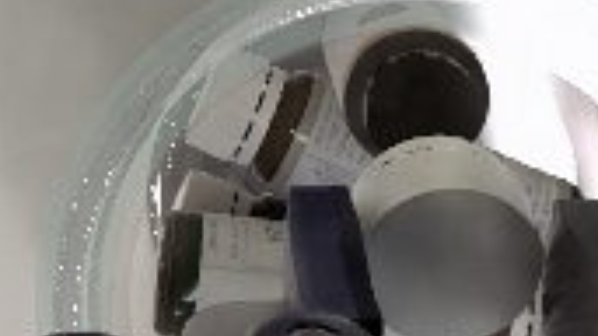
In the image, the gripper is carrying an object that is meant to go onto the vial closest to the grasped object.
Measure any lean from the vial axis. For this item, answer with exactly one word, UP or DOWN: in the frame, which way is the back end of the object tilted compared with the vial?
DOWN
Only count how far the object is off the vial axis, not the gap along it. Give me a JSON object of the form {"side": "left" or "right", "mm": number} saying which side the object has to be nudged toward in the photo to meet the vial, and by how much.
{"side": "right", "mm": 5.4}
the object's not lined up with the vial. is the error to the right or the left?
to the left
